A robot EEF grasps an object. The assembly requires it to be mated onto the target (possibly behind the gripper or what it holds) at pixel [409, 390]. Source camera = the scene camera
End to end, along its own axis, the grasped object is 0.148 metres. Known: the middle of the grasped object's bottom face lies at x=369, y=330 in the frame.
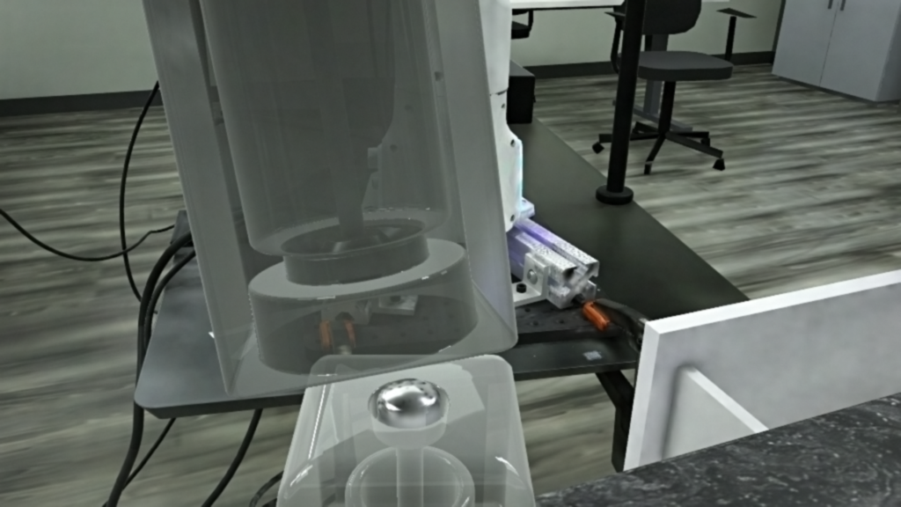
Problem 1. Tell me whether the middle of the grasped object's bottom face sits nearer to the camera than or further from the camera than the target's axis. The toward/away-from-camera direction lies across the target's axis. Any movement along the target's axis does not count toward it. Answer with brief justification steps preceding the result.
Bottom at x=369, y=330, target at x=409, y=390
Gap along the axis ≈ 15.8 mm
Pushed straight on, it lands at x=371, y=399
Its miss has a component of 7.3 px nearer to the camera
Scale that way ≈ 3.03 px/mm
Offset = 7.3 / 3.03 = 2.4 mm
Answer: nearer

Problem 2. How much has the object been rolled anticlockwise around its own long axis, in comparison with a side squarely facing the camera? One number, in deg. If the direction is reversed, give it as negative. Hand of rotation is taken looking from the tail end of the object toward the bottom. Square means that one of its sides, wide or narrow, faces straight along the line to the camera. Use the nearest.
0

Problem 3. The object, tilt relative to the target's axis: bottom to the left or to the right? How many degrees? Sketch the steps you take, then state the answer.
Bottom at x=369, y=330
50 mm back along its center line: x=324, y=55
If it were straight, that would be at x=359, y=57
The difference has a component of 38.4 px to the left
At about 6.14 px/mm, that's 38.4 / 6.14 = 6.3 mm
Its tail end leans asin(6.3 / 50) = 7° that way, so its bottom points to the right
Answer: 7° right

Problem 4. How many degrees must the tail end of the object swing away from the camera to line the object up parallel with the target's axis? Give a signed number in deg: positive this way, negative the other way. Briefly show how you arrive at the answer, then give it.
If it were straight, the object would be seen about 59° from end-on
It's seen about 72° from end-on
Its tail end leans 72 - 59 = 13° further from the camera, so its bottom points nearer to the camera
Answer: -13
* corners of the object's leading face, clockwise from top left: x=253, y=315, x=468, y=278, x=523, y=350, x=224, y=405
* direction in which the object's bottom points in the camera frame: [0.13, 0.96, 0.23]
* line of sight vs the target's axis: 54°
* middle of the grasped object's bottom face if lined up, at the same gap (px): x=408, y=322
